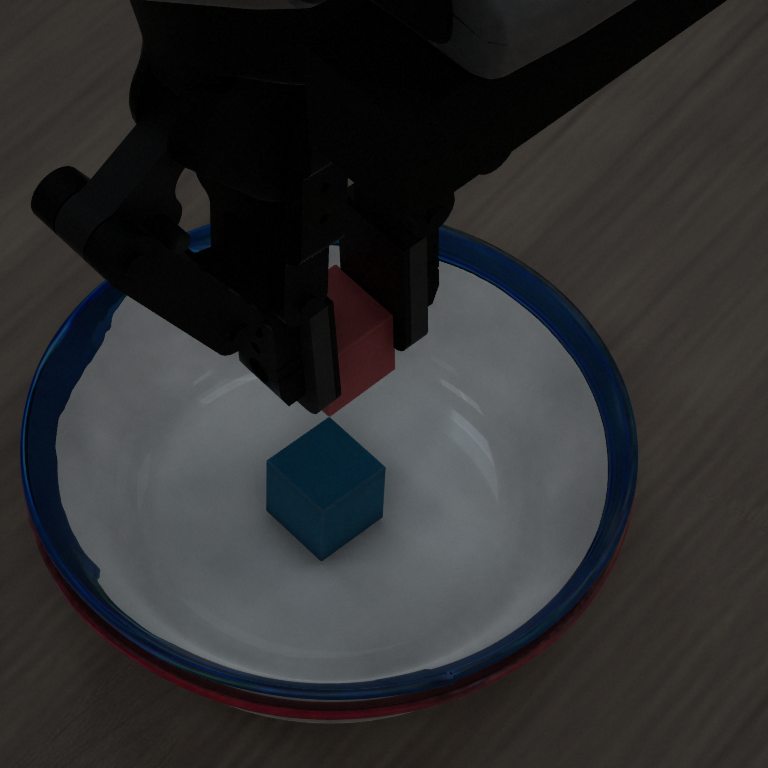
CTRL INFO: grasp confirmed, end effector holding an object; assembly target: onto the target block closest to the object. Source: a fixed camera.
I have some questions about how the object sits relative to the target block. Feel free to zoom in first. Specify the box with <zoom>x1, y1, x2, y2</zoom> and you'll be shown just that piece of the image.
<zoom>160, 200, 510, 550</zoom>
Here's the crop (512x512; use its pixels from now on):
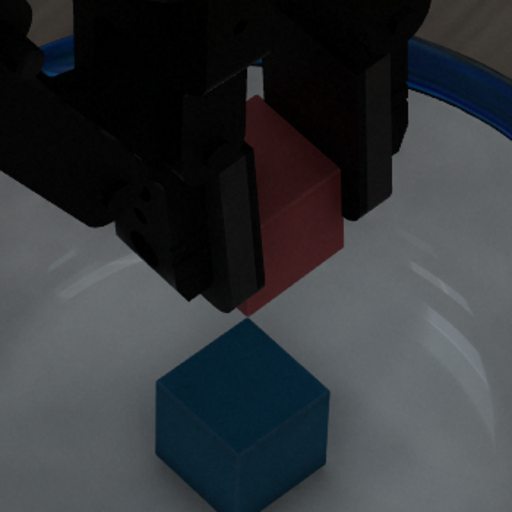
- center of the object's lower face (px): [254, 245]
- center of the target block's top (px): [243, 385]
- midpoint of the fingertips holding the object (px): [264, 193]
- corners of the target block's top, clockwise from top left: [153, 380], [247, 314], [332, 390], [238, 457]
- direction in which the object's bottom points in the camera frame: [0.02, 0.60, 0.80]
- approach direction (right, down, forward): [-0.03, 0.62, 0.78]
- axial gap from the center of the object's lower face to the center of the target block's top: 33 mm
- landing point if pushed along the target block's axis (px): [250, 375]
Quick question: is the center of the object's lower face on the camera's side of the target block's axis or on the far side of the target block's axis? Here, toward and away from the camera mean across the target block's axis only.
far side
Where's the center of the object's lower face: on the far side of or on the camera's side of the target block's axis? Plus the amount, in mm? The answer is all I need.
far side, 2 mm
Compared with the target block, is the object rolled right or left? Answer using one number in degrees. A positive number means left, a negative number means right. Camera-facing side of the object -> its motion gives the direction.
0
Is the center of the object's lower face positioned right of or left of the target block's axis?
right
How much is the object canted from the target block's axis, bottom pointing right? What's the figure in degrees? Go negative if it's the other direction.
+3
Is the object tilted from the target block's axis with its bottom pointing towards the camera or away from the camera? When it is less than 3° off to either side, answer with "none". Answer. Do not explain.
none
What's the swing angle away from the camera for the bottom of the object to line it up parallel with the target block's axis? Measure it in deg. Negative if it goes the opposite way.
-2
